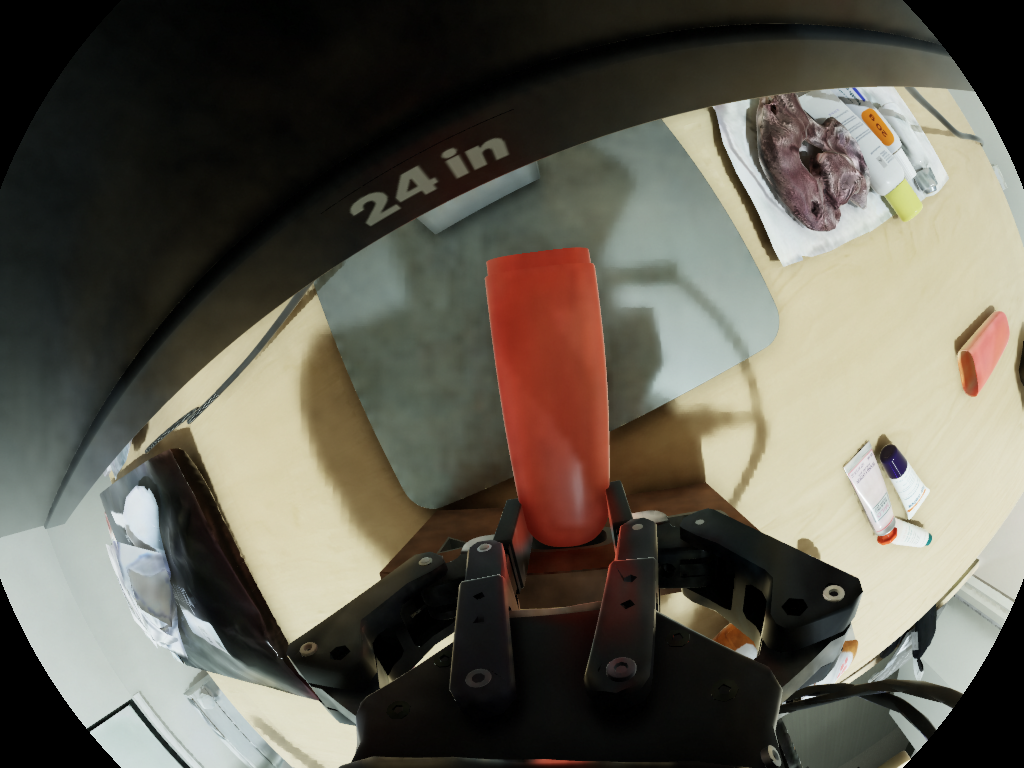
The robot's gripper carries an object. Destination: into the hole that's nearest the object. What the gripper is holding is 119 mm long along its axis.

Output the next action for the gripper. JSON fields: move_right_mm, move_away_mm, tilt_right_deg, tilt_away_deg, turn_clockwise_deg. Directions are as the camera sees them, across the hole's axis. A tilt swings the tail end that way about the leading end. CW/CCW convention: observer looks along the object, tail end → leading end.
{"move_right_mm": -0.2, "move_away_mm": 8.5, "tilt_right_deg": -1, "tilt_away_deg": 3, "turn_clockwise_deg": 0}
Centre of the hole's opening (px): (567, 539)
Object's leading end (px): (568, 542)
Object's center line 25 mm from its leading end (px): (564, 490)
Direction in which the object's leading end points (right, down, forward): [0.12, 0.99, 0.09]
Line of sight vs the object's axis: 60°
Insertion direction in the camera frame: [0.13, 0.99, 0.03]
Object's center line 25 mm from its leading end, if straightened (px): (562, 489)
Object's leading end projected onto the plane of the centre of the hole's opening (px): (568, 547)
